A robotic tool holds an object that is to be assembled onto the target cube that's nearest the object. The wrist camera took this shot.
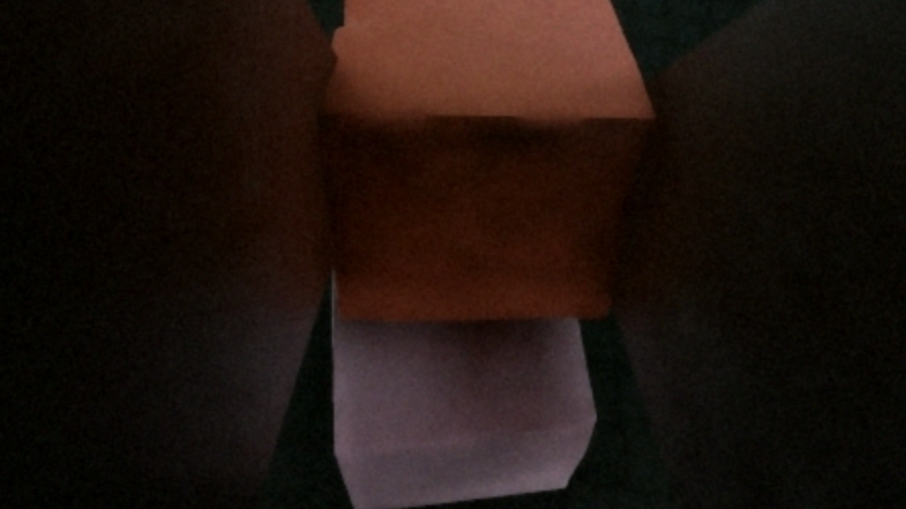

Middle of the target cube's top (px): (455, 317)
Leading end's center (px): (471, 221)
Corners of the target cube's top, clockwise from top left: (330, 224), (555, 206), (602, 425), (327, 459)
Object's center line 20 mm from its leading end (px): (478, 106)
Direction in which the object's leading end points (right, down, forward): [-0.07, 0.77, 0.63]
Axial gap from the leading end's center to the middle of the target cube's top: 0.0050 m
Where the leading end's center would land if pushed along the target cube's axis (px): (470, 239)
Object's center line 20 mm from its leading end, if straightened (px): (476, 132)

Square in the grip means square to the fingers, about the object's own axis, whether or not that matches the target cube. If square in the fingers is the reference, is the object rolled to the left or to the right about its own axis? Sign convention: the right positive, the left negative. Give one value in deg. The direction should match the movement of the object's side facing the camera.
1.5

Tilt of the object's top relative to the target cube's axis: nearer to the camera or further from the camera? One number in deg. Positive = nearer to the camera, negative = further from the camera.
-13.7

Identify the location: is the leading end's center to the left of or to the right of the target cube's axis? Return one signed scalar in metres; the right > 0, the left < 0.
0.0018

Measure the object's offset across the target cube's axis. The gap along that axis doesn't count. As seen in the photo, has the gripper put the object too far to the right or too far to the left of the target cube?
It has put it too far to the right.

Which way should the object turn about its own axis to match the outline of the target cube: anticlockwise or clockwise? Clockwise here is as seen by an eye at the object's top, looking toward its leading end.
Anticlockwise

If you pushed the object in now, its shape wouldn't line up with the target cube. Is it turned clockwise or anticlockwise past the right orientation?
It's turned clockwise past it.

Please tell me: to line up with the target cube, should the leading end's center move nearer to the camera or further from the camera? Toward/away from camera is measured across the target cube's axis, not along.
Nearer

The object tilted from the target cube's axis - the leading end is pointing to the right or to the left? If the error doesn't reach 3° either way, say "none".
none
